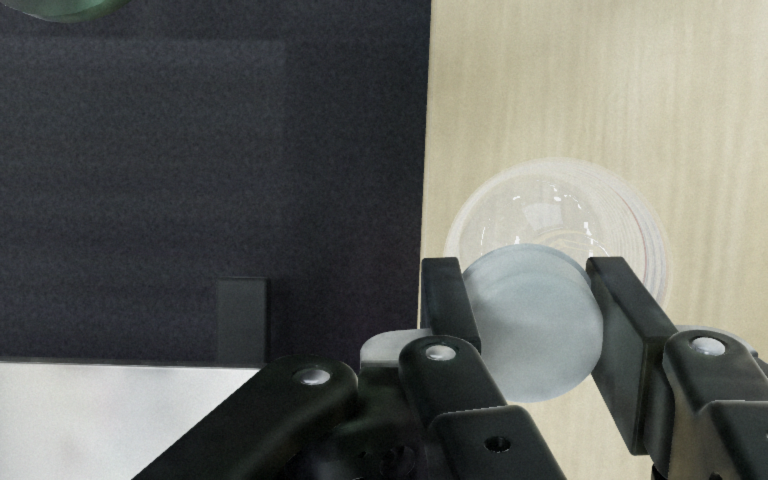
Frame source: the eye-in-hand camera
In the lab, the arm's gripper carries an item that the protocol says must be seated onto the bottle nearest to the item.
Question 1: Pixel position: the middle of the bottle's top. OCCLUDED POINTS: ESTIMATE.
(571, 288)
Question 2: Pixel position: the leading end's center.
(521, 312)
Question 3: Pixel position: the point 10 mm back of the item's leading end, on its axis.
(530, 336)
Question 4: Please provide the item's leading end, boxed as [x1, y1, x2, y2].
[447, 242, 596, 377]
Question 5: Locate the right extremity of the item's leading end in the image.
(596, 308)
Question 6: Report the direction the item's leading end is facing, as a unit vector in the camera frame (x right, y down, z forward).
[-0.02, -0.37, 0.93]
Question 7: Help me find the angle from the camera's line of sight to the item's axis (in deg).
28°
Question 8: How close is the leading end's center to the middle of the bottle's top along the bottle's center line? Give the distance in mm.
Unclear from nearly end-on: about 17 to 38 mm. A look from the side would help.
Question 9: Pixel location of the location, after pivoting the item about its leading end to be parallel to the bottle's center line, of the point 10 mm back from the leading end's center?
(523, 319)
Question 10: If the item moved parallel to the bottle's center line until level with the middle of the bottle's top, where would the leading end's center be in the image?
(516, 295)
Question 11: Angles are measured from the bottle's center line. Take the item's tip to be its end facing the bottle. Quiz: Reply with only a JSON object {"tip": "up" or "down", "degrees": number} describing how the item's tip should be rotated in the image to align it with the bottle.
{"tip": "down", "degrees": 19}
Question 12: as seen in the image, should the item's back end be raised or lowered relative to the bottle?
it should be raised.
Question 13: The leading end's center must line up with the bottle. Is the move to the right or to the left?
right
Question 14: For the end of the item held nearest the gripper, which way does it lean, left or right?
right
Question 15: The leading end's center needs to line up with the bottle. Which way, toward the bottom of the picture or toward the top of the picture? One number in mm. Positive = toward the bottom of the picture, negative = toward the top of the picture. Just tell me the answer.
-1.8
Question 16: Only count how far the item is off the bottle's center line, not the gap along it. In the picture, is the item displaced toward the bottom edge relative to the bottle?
Yes
